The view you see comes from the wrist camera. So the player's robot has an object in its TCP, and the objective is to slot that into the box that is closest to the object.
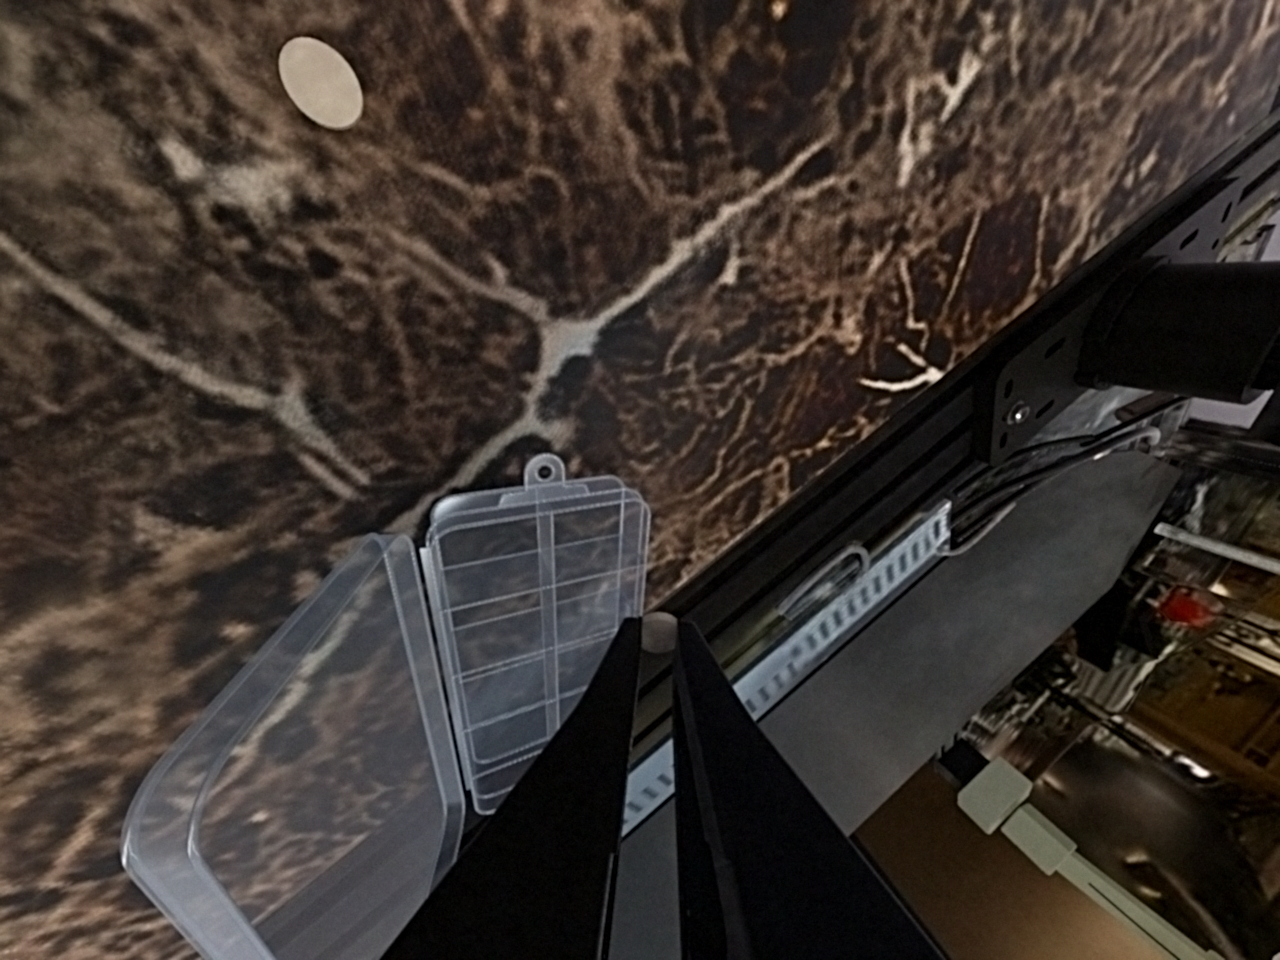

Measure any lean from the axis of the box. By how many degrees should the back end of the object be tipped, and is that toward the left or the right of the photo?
25.1°, toward the right.
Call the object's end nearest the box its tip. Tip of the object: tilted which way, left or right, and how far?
25.1° to the right
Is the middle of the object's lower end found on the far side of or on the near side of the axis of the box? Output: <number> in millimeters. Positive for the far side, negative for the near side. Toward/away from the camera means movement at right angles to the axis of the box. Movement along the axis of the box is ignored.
-34.0
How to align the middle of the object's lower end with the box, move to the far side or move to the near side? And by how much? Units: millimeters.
far side, 34.0 mm
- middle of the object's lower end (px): (658, 625)
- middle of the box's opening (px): (599, 659)
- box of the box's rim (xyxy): [557, 622, 639, 697]
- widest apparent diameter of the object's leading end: 45 px
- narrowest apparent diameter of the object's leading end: 33 px
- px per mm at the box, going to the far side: 1.8
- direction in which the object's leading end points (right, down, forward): [0.02, -0.46, 0.89]
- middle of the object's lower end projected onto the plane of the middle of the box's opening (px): (618, 566)
